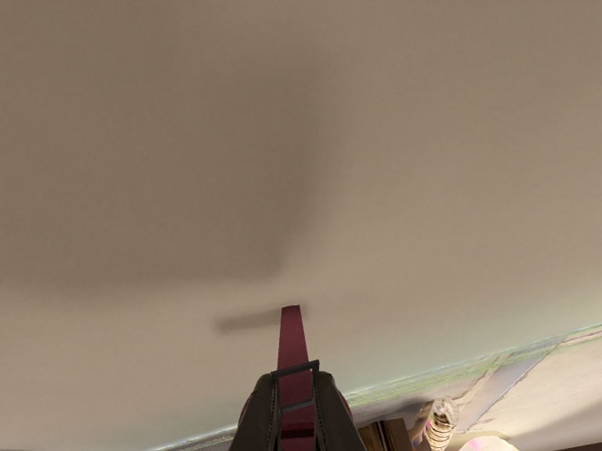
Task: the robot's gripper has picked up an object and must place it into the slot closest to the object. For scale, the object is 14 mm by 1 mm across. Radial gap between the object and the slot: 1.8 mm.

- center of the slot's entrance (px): [296, 430]
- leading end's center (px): [296, 407]
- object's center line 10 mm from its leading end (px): [295, 387]
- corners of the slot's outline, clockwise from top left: [271, 424], [320, 421], [321, 436], [271, 439]
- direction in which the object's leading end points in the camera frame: [0.01, 0.88, 0.47]
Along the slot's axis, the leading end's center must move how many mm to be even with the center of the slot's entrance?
Can't tell exactly when looking along the axis: probably 12 to 26 mm. A side view would help.
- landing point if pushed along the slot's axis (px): [296, 424]
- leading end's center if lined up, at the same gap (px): [296, 414]
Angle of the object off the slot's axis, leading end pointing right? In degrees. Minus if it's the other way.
1
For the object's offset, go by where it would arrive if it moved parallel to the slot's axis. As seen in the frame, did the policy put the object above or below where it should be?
Above
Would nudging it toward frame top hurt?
Yes
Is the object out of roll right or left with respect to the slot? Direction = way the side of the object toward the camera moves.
right
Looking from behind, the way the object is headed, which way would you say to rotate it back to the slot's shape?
Clockwise.
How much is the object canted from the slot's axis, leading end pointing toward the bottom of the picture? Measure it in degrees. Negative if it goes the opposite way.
18
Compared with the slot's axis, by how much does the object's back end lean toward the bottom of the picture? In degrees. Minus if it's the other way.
-18
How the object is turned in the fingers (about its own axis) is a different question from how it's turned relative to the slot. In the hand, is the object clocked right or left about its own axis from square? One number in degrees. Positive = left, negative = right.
-15
